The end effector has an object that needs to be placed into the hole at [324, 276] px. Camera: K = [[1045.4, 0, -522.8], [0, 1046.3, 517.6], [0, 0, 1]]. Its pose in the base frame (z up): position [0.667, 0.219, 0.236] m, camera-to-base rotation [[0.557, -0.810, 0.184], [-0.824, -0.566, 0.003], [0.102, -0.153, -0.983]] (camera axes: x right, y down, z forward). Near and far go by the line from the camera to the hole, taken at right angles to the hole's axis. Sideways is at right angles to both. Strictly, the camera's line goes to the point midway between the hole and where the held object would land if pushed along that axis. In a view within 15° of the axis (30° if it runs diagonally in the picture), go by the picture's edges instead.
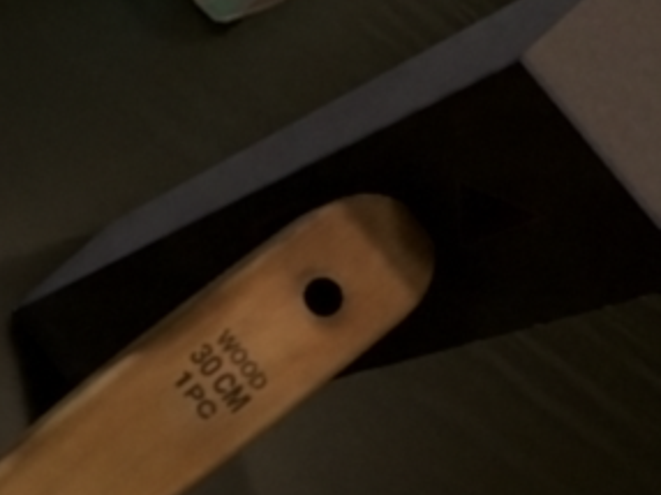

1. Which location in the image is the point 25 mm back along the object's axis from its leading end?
(290, 314)

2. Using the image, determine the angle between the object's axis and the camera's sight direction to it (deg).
45.0

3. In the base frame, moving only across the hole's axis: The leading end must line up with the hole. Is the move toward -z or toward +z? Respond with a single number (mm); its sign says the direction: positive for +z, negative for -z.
-19.2

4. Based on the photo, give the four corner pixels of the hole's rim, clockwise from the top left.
(246, 232), (309, 204), (407, 322), (337, 343)

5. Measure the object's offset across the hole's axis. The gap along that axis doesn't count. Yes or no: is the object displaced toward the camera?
Yes

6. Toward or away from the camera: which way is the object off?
Toward the camera

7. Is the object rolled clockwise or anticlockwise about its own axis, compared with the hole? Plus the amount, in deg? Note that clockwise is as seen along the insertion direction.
1.1° anticlockwise

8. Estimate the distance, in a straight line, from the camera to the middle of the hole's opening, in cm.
24.9 cm

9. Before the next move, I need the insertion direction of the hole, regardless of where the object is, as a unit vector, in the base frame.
[0.96, -0.28, 0.00]

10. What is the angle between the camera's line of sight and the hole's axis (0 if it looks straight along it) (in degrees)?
44.1

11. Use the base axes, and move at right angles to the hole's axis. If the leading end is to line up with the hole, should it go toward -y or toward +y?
-y

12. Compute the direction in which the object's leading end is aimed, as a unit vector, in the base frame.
[0.94, -0.32, 0.08]

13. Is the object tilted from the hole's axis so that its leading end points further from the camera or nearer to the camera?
Nearer

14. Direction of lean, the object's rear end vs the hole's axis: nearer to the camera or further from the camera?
Further

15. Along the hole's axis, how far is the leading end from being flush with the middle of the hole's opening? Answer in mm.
3.5 mm

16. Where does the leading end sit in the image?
(400, 226)
